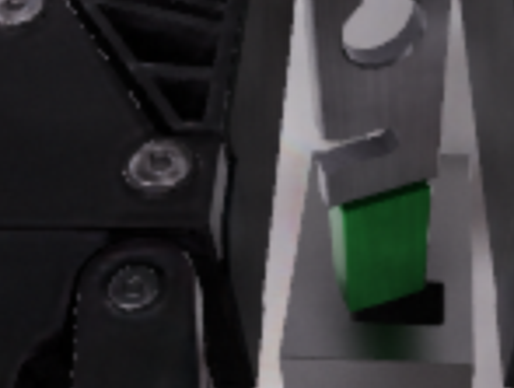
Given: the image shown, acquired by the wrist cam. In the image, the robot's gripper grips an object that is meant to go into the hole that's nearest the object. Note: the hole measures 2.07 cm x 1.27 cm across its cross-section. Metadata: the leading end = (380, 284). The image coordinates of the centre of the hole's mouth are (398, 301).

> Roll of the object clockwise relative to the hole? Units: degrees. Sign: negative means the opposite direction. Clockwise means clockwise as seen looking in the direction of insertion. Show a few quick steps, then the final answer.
Across its leading end, its midline runs from (341, 296) to (417, 273)
Matched to the hole, that would run from (339, 283) to (420, 286)
So it's rolled about 24° counterclockwise
So: -24
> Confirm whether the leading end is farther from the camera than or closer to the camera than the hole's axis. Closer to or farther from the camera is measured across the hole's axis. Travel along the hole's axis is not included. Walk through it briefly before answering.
Leading end at (380, 284), hole at (398, 301)
Gap along the axis ≈ 3.8 mm
Pushed straight in, it lands at (380, 296)
Its miss has a component of 5.7 px farther from the camera
Scale that way ≈ 3.46 px/mm
Offset = 5.7 / 3.46 = 1.6 mm
So: Farther
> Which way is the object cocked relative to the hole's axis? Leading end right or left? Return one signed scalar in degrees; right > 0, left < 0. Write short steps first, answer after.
Leading end at (380, 284)
50 mm back along its center line: (378, 124)
If it were straight, that would be at (376, 102)
The difference has a component of 2.1 px right
At about 5.71 px/mm, that's 2.1 / 5.71 = 0.4 mm
Its tail end leans asin(0.4 / 50) = 0° that way
So: 0
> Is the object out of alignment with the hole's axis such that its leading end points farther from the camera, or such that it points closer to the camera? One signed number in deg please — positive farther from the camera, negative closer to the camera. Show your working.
If it were straight, the object would be seen about 40° from end-on
It's seen about 34° from end-on
Its tail end leans 40 - 34 = 6° closer to the camera, so its leading end points farther from the camera
So: +6
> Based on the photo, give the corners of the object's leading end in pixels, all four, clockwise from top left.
(334, 279), (409, 256), (426, 290), (349, 315)
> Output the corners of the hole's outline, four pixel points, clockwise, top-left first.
(354, 278), (445, 281), (444, 326), (349, 322)
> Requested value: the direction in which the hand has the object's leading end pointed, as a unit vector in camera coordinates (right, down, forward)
[0.04, 0.57, 0.82]
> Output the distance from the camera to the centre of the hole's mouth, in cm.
19.1 cm
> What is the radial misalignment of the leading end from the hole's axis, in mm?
4.3 mm
